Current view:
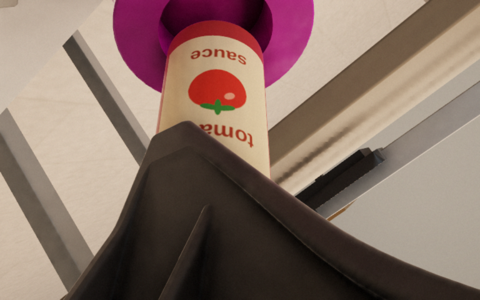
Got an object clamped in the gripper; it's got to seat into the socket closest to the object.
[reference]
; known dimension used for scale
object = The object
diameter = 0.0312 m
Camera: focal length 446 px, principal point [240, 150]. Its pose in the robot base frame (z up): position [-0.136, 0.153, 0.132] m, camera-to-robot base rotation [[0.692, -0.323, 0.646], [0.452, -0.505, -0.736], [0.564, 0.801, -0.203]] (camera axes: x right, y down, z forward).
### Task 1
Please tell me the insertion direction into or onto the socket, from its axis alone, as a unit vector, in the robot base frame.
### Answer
[0.55, -0.14, -0.82]
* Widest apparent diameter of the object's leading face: 95 px
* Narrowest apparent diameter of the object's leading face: 75 px
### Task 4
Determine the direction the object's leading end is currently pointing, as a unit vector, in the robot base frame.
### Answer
[0.65, -0.08, -0.75]
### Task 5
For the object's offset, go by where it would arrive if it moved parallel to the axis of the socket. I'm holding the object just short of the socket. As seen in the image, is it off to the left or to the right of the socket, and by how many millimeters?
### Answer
To the left, 1.7 mm
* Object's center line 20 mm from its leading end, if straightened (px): [222, 101]
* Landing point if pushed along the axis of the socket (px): [214, 54]
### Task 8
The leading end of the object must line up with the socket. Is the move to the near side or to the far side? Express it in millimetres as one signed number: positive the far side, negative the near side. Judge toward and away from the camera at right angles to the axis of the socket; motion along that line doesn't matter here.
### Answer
-8.2
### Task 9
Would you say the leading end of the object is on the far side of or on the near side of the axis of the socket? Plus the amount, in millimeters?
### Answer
Far side, 8.2 mm
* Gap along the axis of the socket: 2.3 mm
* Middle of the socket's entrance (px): [216, 32]
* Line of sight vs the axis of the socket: 36.3 degrees
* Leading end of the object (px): [215, 58]
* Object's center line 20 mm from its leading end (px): [213, 101]
